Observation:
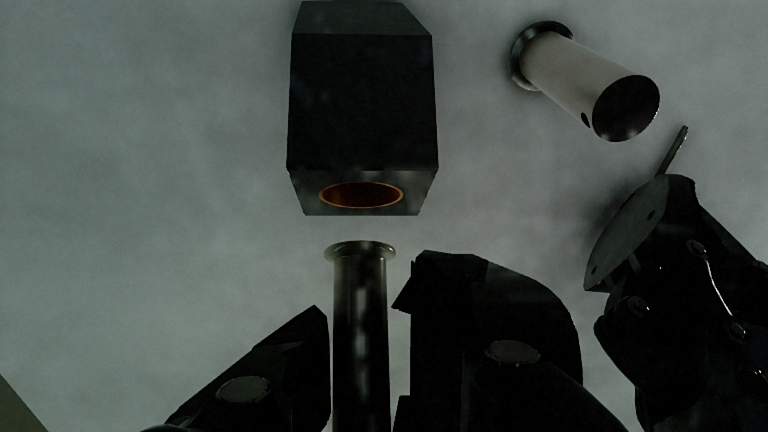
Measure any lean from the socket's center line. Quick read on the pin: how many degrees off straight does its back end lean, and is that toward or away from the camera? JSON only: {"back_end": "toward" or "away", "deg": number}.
{"back_end": "toward", "deg": 4}
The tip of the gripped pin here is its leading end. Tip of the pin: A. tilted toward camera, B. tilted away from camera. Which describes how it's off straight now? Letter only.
B
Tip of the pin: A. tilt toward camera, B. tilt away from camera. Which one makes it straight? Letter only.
A
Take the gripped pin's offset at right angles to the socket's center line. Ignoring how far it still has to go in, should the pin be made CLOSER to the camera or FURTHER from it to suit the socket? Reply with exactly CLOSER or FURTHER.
FURTHER
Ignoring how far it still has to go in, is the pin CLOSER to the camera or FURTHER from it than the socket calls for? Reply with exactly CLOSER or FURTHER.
CLOSER
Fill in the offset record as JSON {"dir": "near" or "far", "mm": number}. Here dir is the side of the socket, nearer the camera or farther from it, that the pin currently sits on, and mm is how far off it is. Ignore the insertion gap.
{"dir": "near", "mm": 1.7}
